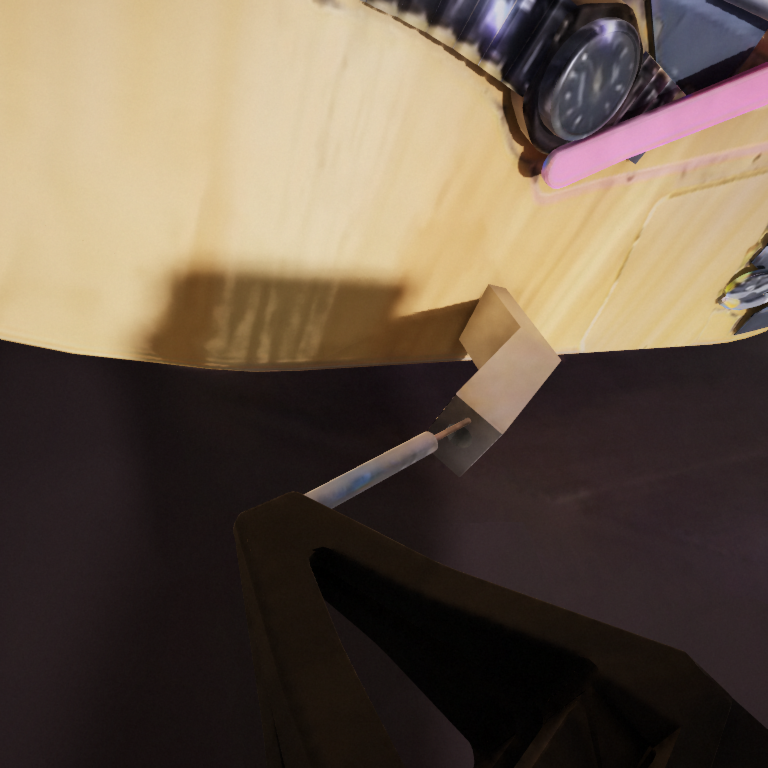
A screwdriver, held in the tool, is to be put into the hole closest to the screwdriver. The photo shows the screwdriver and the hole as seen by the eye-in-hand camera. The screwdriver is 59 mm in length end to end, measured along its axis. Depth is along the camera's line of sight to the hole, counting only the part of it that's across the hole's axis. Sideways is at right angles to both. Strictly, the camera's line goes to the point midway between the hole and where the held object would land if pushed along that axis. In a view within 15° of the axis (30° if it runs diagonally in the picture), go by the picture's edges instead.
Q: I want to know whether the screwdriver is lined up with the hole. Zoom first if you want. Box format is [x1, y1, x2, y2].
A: [360, 340, 540, 520]
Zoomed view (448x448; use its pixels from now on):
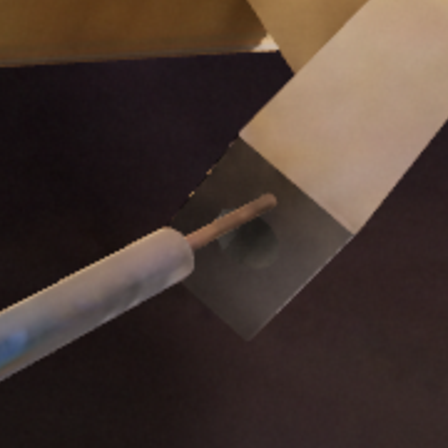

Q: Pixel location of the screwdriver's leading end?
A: [270, 200]

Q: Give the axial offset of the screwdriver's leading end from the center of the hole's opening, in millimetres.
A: 1.4 mm

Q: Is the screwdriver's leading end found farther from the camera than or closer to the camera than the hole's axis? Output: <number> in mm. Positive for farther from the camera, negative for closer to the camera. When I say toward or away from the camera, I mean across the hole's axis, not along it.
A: -8.7

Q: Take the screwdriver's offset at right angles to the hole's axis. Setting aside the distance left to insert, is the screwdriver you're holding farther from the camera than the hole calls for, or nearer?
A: Nearer

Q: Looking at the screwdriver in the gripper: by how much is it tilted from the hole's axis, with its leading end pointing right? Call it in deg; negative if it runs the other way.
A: 15

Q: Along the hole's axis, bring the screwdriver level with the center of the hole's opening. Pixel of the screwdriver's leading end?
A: [277, 193]

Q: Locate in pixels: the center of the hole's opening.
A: [246, 238]
